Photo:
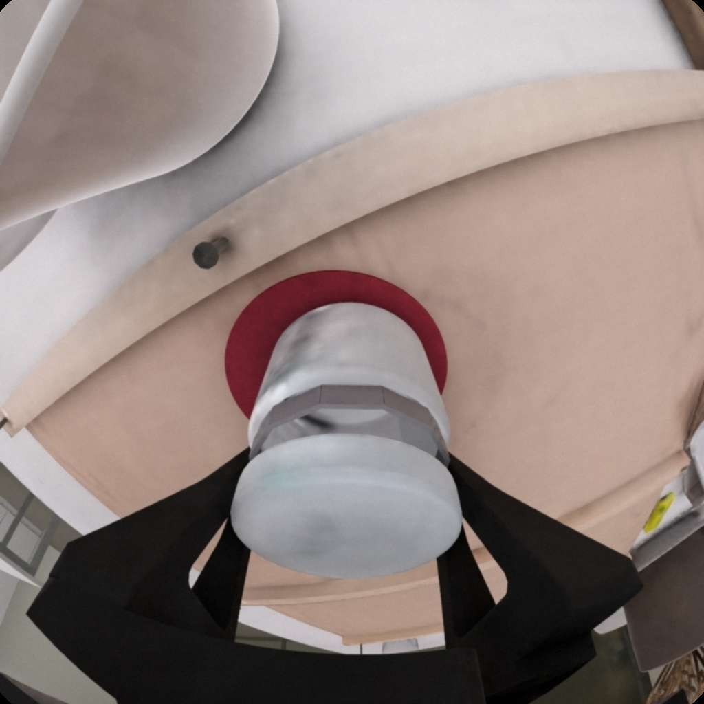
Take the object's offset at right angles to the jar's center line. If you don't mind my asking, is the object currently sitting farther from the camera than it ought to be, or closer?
farther
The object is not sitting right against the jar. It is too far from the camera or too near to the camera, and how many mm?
Too far from the camera, by 8.1 mm.
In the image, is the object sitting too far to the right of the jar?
No
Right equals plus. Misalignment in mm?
-0.8 mm
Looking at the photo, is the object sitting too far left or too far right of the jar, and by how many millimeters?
Too far left, 0.8 mm
